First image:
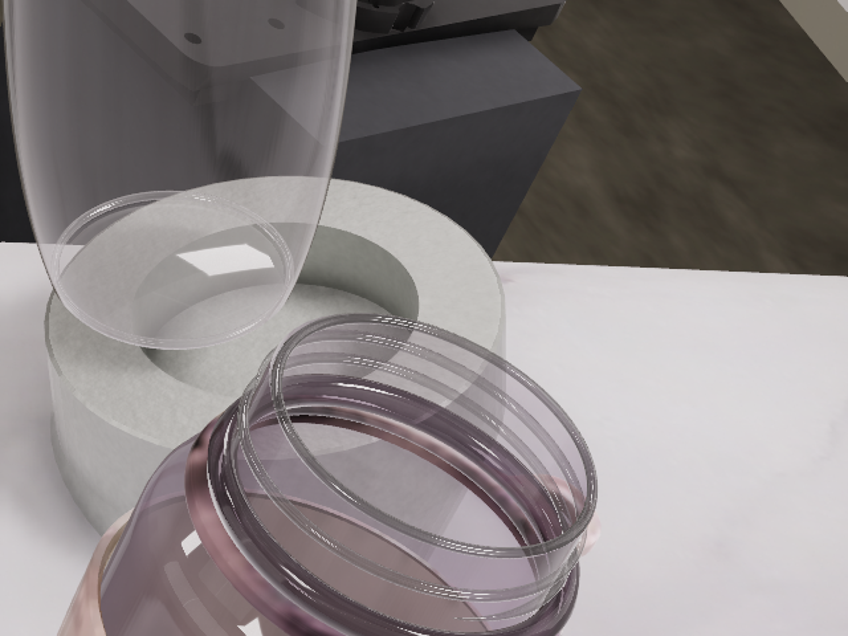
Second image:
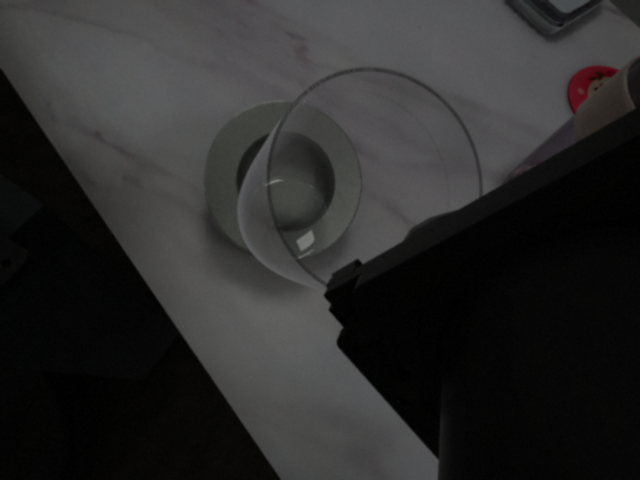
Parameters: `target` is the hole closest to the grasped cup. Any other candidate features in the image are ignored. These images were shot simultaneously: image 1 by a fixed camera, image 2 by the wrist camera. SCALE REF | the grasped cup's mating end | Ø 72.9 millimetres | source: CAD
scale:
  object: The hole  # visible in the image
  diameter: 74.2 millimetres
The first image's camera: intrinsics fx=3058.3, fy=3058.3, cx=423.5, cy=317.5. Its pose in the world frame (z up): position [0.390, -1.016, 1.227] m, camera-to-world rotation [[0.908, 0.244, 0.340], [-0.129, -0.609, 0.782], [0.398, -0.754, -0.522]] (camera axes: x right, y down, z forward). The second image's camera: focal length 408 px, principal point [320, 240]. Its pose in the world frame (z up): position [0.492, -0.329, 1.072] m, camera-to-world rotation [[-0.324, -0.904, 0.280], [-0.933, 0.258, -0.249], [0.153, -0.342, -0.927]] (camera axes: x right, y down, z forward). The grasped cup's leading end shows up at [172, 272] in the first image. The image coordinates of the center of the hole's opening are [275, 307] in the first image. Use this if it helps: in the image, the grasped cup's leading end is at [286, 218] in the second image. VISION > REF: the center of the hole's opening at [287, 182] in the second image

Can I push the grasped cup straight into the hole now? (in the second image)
Not yet. Swing the grasped cup's back end 6° down in the image, pivoting on its leading end. Shift the grasped cup 2.2 mm right and 26.6 mm up in the image. Then guide it straight in.
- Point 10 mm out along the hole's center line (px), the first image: [273, 276]
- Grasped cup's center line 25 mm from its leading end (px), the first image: [174, 196]
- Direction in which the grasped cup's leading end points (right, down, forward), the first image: [-0.07, 0.76, 0.64]
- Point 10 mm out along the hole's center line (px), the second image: [290, 181]
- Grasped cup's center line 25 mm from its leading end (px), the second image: [295, 215]
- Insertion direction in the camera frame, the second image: [-0.28, -0.07, 0.96]
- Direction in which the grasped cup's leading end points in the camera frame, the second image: [-0.30, 0.03, 0.95]
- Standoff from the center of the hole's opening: 7.9 mm
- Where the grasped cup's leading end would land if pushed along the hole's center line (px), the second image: [284, 218]
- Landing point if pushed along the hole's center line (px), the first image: [174, 297]
